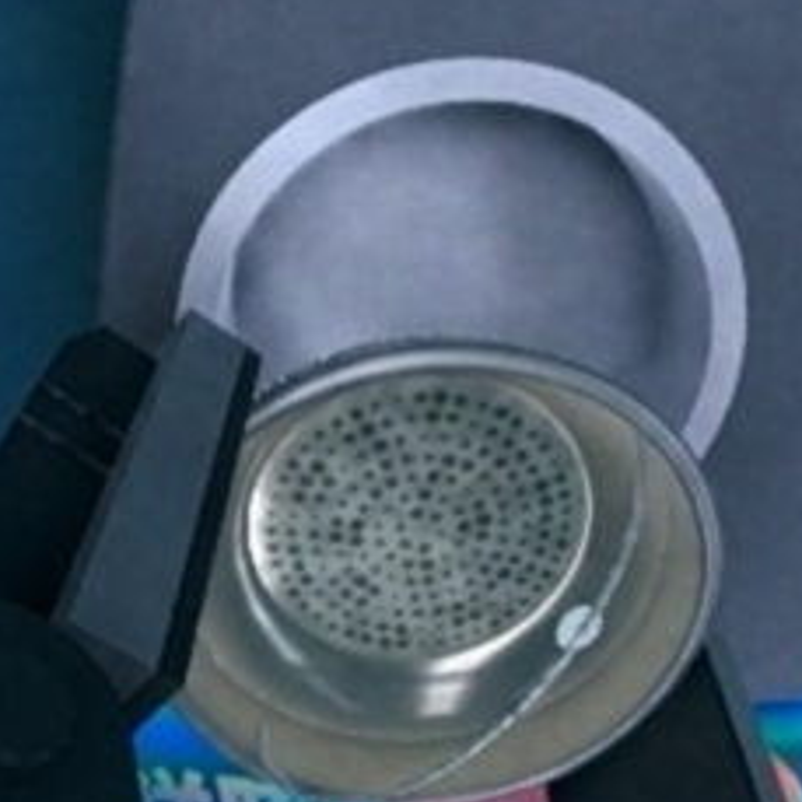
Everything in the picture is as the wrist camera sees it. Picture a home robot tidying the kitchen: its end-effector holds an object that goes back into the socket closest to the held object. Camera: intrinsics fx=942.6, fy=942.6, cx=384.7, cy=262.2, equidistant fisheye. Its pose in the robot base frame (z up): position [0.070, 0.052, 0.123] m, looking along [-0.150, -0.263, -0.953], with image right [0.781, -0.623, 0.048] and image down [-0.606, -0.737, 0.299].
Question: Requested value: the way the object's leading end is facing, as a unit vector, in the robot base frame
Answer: [-0.01, 0.01, -1.00]
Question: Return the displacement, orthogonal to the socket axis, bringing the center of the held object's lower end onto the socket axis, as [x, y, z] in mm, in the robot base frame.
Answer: [12.1, 3.8, 0.0]
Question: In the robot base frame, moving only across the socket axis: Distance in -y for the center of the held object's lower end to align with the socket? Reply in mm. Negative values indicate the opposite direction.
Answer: -4
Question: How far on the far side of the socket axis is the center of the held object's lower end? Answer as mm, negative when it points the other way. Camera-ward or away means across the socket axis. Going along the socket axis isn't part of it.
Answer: 9
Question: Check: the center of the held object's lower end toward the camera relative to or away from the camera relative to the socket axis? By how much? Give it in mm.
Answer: away, 9 mm
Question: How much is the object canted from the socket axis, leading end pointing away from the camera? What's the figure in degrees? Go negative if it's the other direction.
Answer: 0
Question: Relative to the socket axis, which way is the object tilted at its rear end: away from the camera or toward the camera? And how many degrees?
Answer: 0°
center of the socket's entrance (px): (471, 356)
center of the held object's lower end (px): (420, 527)
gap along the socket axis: 18 mm
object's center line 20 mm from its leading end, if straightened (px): (440, 661)
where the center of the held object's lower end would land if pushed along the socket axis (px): (407, 440)
